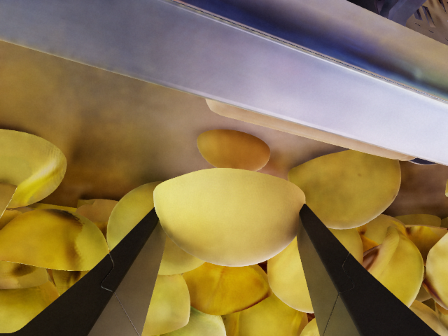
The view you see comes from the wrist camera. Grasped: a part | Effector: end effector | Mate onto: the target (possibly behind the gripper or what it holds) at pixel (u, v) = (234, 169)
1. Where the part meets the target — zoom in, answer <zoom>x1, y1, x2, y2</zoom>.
<zoom>130, 70, 370, 310</zoom>
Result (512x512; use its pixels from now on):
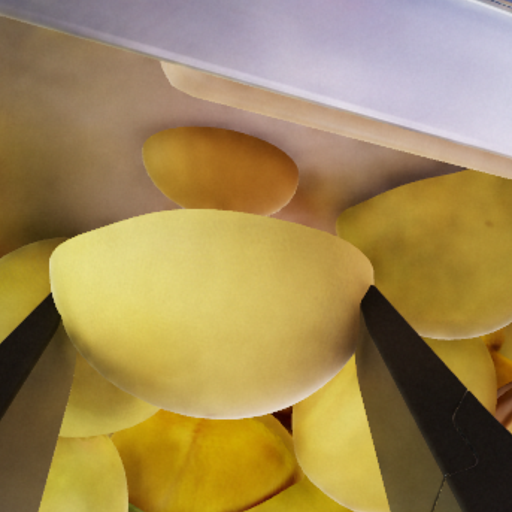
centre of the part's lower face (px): [214, 276]
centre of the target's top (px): [221, 211]
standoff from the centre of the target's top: 20 mm
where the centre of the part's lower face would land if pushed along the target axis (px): [214, 194]
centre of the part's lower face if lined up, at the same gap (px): [222, 290]
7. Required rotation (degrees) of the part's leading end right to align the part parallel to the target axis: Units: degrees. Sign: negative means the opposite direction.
1
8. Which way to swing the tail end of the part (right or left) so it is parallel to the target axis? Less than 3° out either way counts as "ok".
ok
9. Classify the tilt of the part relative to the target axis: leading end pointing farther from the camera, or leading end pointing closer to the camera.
closer
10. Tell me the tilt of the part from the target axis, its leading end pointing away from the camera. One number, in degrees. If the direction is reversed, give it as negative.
-2
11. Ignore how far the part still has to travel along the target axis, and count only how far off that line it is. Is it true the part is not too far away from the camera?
Yes
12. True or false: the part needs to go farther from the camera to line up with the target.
True
